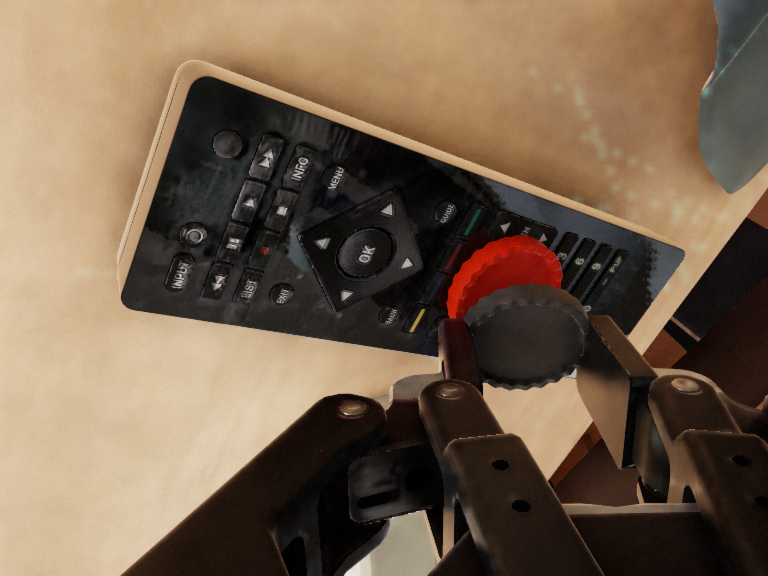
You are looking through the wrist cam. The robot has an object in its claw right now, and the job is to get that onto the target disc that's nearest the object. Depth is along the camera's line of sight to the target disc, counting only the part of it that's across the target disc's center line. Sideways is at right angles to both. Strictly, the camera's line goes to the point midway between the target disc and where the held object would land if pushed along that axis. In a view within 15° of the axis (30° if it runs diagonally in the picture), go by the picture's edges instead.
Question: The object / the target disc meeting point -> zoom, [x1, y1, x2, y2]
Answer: [310, 190, 590, 470]
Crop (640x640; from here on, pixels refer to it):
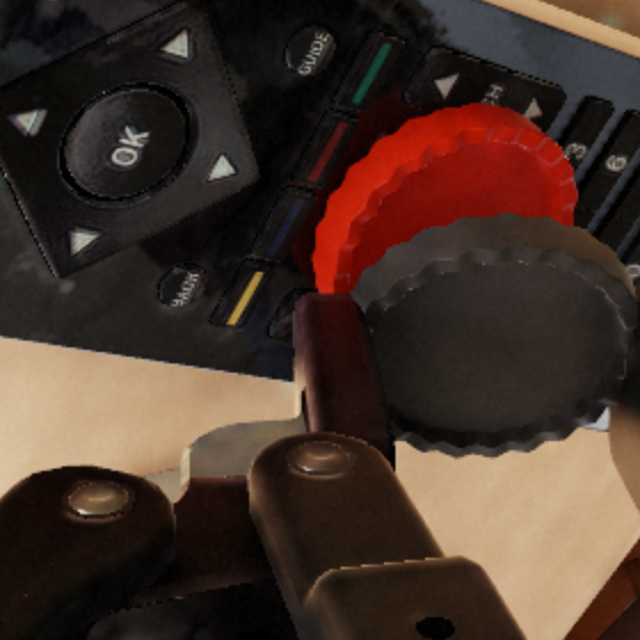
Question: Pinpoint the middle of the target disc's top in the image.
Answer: (459, 248)
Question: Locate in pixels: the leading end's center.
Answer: (484, 321)
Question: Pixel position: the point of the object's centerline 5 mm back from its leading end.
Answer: (491, 353)
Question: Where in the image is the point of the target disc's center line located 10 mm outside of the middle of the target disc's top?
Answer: (505, 297)
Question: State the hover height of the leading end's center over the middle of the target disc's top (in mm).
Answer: 11 mm
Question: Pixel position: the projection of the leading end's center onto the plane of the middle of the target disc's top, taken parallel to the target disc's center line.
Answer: (433, 263)
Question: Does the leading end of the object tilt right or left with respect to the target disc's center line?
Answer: right
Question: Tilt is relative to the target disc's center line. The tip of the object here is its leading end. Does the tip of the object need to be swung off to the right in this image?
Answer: No.
